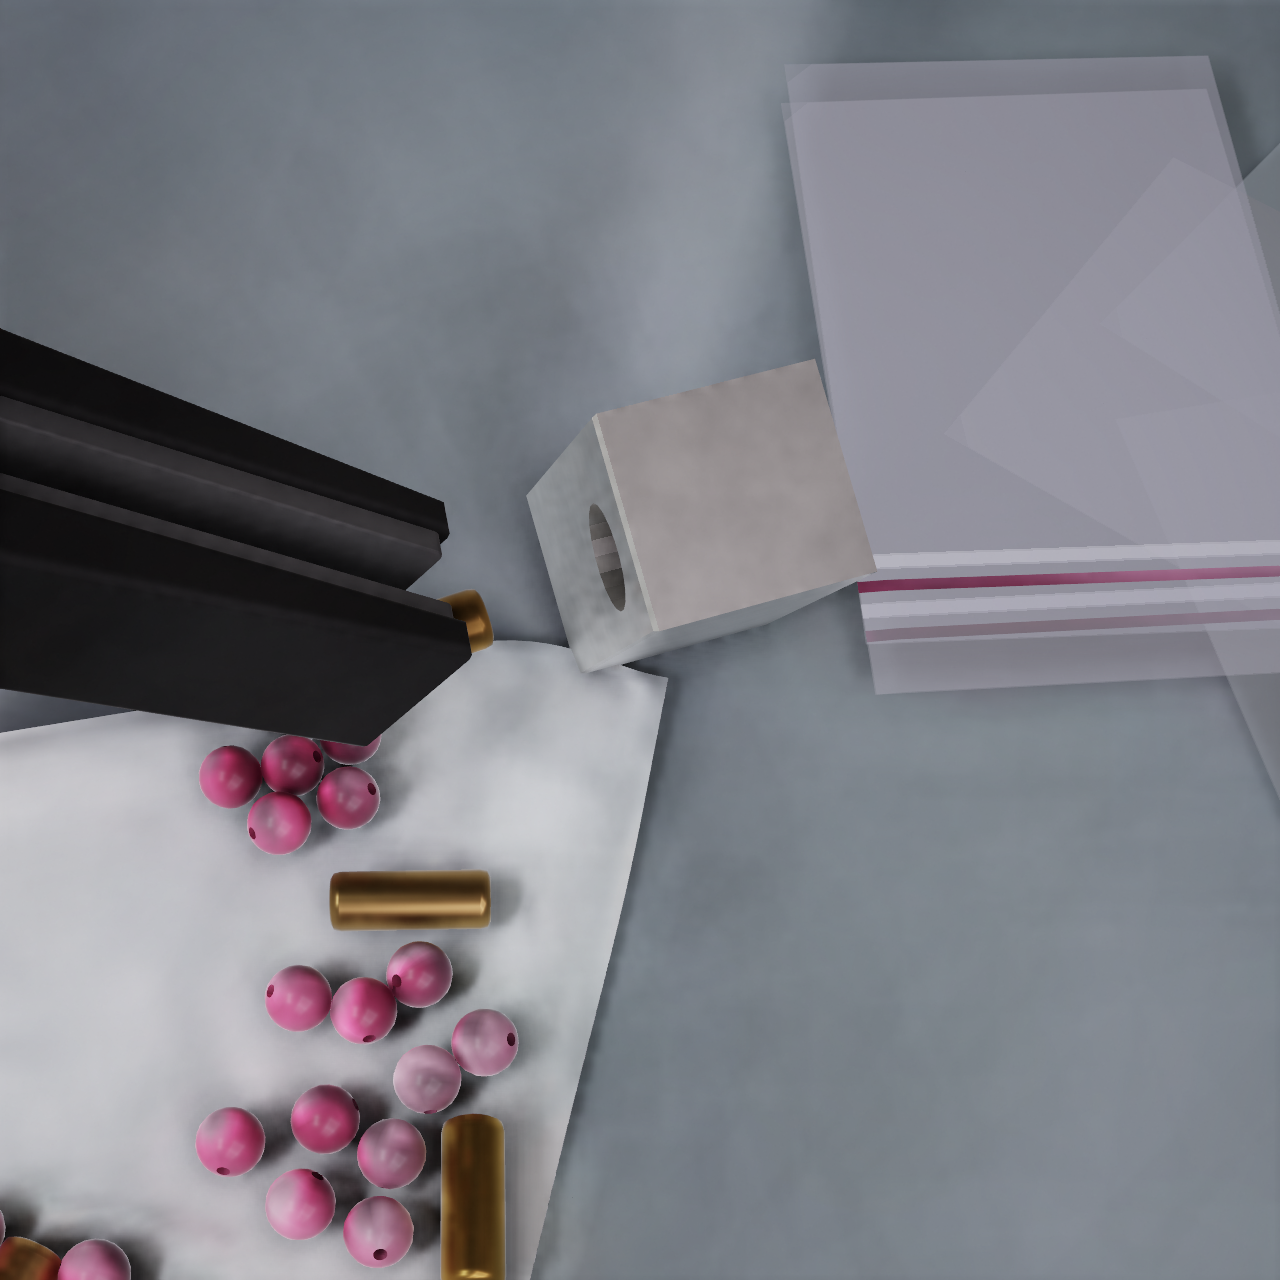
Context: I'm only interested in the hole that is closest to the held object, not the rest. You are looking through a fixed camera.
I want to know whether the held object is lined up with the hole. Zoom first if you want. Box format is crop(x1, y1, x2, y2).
crop(380, 450, 680, 750)
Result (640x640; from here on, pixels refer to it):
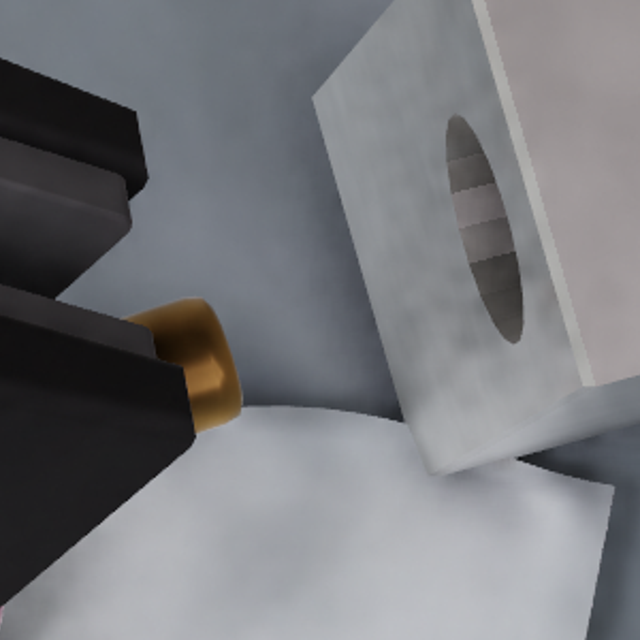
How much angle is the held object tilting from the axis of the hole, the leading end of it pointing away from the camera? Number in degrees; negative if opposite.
-3.0
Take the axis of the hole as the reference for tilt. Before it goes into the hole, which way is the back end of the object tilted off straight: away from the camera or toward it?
The back end is tilted 3.0° away from the camera.
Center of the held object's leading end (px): (226, 353)
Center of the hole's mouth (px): (484, 229)
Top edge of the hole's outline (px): (453, 113)
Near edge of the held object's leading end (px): (233, 352)
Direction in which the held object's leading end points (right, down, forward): [0.94, -0.31, 0.16]
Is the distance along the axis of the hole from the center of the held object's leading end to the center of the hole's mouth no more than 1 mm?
No
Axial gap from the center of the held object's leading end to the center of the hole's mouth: 15.6 mm
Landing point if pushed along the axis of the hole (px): (496, 281)
